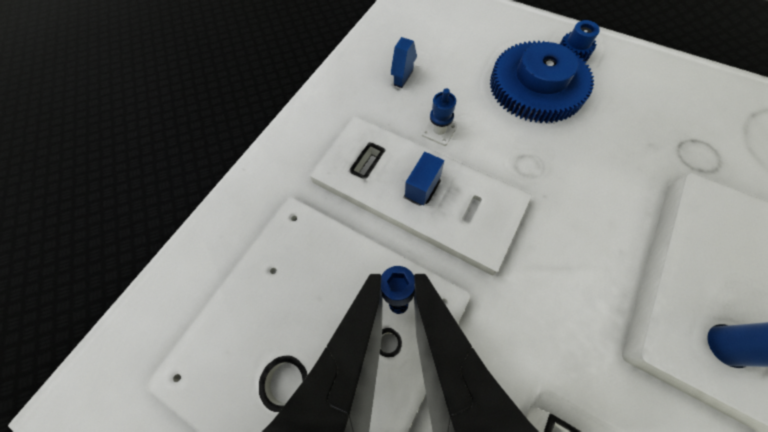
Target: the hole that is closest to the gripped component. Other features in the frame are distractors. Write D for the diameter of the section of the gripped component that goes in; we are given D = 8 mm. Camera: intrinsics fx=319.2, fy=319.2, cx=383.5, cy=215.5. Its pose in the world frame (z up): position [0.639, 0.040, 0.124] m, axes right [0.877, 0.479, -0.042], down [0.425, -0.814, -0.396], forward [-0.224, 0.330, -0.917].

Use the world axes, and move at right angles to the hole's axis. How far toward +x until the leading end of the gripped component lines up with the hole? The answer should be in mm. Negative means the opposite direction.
+2
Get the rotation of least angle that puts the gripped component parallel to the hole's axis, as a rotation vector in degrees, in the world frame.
[7, 4, 0]
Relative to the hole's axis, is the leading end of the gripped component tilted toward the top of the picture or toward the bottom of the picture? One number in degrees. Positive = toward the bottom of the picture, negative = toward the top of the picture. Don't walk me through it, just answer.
+8
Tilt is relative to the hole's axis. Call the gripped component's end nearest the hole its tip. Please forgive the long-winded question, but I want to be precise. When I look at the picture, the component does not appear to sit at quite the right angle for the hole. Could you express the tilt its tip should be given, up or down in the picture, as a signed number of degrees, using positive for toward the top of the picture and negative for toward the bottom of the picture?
+8°
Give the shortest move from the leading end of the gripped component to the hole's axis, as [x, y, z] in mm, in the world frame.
[2.4, -14.9, 0.0]
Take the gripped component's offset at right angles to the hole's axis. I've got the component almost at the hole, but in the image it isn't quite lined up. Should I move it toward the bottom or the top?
bottom
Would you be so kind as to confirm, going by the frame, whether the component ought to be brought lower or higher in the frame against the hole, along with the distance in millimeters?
Lower, 14 mm
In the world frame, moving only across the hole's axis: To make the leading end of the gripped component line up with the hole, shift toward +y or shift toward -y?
-y
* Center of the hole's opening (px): (388, 342)
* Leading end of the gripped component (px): (398, 304)
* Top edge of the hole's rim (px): (388, 332)
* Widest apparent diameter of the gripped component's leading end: 19 px
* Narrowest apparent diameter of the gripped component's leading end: 19 px
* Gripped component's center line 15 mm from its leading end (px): (398, 293)
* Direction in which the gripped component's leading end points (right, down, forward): [0.05, 0.52, 0.85]
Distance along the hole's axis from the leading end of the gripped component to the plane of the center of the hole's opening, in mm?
Can't tell exactly from nearly end-on: about 10 to 27 mm. A look from the side would help.
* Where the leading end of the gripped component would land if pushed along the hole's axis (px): (398, 310)
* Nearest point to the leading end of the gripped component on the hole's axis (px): (386, 341)
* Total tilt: 8°
